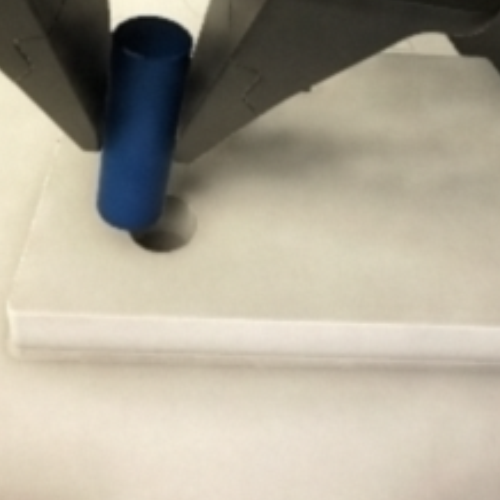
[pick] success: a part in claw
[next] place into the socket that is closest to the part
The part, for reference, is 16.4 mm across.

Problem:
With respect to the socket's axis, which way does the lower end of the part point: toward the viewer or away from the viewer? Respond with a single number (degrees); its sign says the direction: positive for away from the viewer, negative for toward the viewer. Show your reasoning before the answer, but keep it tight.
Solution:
If it were straight, the part would be seen about 41° from end-on
It's seen about 41° from end-on
Its back end leans 41 - 41 = 0°
Final answer: 0
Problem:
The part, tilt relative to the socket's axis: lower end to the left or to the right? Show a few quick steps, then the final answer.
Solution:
Lower end at (130,203)
30 mm back along its center line: (143,108)
If it were straight, that would be at (131,106)
The difference has a component of 12.2 px to the right
At about 4.61 px/mm, that's 12.2 / 4.61 = 2.6 mm
Its back end leans asin(2.6 / 30) = 5° that way, so its lower end points to the left
Final answer: left
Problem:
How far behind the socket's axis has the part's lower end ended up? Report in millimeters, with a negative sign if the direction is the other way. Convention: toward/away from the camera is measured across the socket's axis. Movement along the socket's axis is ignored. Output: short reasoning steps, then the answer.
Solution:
Lower end at (130,203), socket at (162,221)
Gap along the axis ≈ 3.2 mm
Pushed straight in, it lands at (130,212)
Its miss has a component of 9.1 px away from the viewer
Scale that way ≈ 3.36 px/mm
Offset = 9.1 / 3.36 = 2.7 mm
Final answer: 2.7
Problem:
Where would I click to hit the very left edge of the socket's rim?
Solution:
(127,222)
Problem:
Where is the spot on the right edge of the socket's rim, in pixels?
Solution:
(197,221)
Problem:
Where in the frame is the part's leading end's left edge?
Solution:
(96,201)
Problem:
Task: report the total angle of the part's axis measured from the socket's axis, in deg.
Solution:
5
